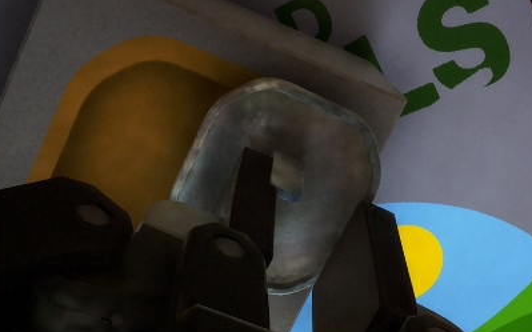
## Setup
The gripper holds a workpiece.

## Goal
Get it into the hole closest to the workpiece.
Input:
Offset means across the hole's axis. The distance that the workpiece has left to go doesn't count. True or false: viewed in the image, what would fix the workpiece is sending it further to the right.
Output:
False
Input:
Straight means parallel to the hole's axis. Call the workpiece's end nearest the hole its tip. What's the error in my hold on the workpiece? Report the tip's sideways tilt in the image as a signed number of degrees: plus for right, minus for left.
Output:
11.7°
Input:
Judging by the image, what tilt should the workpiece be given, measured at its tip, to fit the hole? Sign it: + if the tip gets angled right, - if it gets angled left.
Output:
-11.7°
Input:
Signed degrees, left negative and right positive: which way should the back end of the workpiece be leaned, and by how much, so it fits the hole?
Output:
+11.7°
